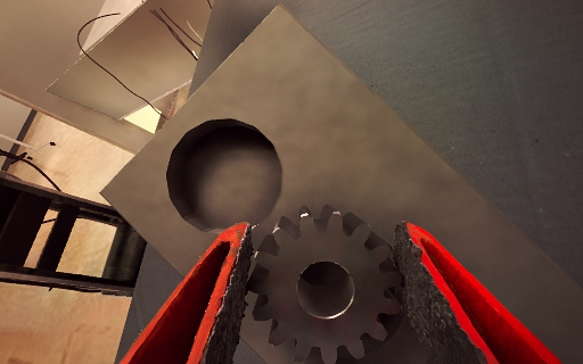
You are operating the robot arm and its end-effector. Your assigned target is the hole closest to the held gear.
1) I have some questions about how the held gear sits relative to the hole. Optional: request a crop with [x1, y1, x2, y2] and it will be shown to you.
[160, 44, 480, 364]
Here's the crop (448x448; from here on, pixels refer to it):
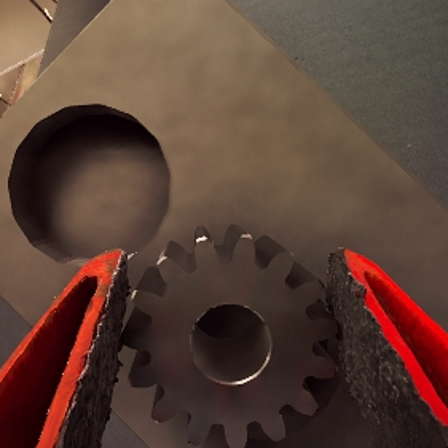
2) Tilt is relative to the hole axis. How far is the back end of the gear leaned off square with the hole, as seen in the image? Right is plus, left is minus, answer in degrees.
2°
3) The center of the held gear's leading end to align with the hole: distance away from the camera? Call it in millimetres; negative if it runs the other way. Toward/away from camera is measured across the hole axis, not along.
+18.1
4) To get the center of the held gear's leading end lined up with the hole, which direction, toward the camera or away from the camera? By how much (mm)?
away, 18.1 mm
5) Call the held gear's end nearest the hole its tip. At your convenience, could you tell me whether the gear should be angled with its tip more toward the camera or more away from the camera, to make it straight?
Away
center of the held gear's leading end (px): (222, 307)
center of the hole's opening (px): (257, 354)
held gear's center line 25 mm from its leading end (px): (230, 343)
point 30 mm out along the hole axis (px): (273, 405)
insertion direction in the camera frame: [0.06, 0.01, 1.00]
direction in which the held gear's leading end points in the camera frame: [0.02, -0.01, 1.00]
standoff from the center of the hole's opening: 13.3 mm
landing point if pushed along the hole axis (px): (220, 295)
